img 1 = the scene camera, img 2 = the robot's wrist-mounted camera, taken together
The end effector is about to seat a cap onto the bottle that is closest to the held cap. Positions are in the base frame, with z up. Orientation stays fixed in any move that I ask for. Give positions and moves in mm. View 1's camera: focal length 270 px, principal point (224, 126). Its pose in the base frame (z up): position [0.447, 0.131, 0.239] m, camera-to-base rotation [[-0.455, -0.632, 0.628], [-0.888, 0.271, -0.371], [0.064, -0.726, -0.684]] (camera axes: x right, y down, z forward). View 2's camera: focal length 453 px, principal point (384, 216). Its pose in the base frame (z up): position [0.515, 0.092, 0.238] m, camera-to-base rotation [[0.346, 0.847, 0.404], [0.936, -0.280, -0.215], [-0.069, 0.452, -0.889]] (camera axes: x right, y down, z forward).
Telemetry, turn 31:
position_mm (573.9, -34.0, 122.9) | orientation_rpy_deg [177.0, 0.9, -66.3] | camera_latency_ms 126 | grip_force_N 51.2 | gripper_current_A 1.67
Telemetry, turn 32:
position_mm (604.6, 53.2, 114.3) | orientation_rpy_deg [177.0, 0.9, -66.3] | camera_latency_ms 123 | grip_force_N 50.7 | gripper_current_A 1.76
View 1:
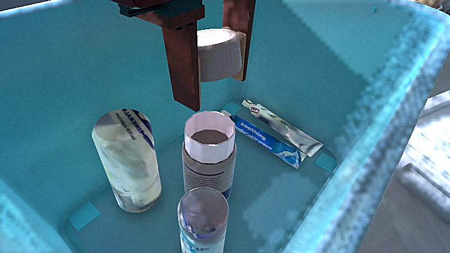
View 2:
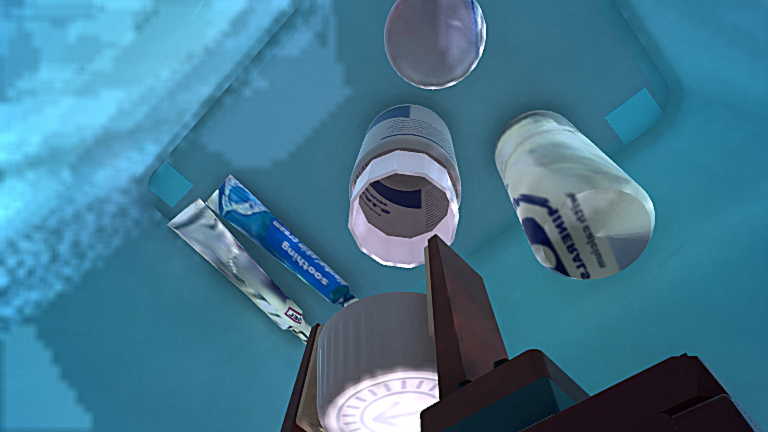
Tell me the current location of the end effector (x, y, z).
(604.6, 53.2, 114.3)
